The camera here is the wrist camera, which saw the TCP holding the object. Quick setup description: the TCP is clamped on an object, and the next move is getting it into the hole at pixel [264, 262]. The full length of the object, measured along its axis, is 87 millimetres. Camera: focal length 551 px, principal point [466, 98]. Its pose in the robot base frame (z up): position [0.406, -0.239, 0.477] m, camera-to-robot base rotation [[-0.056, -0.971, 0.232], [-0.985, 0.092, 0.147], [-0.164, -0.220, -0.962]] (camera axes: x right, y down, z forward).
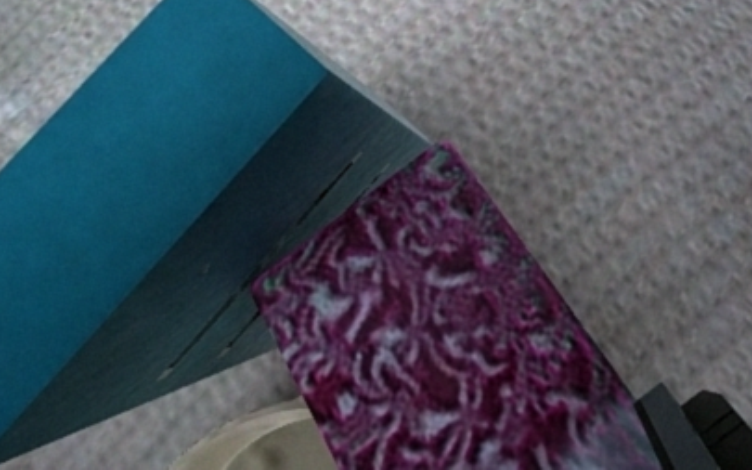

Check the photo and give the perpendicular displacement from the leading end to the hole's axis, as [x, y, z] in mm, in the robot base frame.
[-14.5, 14.3, 3.3]

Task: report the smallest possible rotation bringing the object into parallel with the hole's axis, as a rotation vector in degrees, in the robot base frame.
[4, -4, 12]

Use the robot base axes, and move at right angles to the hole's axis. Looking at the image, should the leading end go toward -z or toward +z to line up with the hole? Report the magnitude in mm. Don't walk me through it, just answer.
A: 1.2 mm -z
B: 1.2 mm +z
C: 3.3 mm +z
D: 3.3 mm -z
C

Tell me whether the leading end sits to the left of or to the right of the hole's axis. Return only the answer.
Right

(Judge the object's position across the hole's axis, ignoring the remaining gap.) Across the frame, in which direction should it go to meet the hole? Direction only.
left

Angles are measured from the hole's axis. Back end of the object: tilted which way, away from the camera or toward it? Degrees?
Toward the camera, 1.7°

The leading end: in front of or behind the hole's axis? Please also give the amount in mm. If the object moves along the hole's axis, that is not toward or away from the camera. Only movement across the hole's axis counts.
In front, 3.1 mm

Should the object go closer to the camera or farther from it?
Farther

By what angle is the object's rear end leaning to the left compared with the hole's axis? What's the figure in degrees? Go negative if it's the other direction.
13.5

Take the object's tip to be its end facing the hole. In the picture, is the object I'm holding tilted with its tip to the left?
No

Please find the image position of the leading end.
[347, 210]

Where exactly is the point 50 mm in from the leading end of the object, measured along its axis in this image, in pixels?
[470, 417]

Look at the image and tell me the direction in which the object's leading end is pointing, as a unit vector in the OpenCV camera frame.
[-0.56, -0.74, 0.37]

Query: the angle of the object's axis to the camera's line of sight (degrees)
70.9°

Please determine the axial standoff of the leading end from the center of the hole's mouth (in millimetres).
5.7 mm

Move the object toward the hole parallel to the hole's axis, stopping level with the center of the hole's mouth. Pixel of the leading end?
[330, 194]
